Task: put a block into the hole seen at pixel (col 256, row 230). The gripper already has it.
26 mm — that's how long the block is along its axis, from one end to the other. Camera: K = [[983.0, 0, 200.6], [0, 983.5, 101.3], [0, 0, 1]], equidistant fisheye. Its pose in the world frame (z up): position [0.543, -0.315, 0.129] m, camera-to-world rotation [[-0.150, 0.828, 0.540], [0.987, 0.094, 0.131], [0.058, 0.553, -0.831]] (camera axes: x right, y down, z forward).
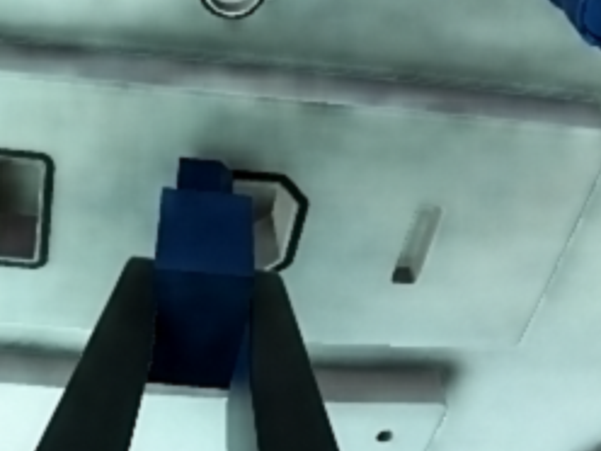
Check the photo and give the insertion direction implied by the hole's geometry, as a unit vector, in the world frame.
[0.00, 0.00, -1.00]
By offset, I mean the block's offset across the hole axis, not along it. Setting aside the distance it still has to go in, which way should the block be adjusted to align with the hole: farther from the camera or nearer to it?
Farther
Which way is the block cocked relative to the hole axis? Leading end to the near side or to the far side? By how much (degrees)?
far side, 2 deg
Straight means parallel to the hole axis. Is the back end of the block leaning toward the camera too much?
Yes
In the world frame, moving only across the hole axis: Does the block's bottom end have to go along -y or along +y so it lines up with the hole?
+y
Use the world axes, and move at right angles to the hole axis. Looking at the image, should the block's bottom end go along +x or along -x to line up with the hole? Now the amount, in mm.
+x, 6.4 mm
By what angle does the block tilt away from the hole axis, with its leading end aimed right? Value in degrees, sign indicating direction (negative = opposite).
5
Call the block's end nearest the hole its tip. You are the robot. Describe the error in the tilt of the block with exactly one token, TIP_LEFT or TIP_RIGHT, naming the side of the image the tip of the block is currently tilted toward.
TIP_RIGHT
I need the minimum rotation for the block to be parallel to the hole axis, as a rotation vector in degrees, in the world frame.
[-5, 0, 0]
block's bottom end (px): (201, 204)
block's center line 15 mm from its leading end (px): (198, 273)
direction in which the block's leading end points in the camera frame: [0.02, -0.54, 0.84]
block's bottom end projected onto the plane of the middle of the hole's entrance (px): (200, 194)
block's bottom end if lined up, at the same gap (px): (258, 241)
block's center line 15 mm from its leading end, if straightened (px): (207, 275)
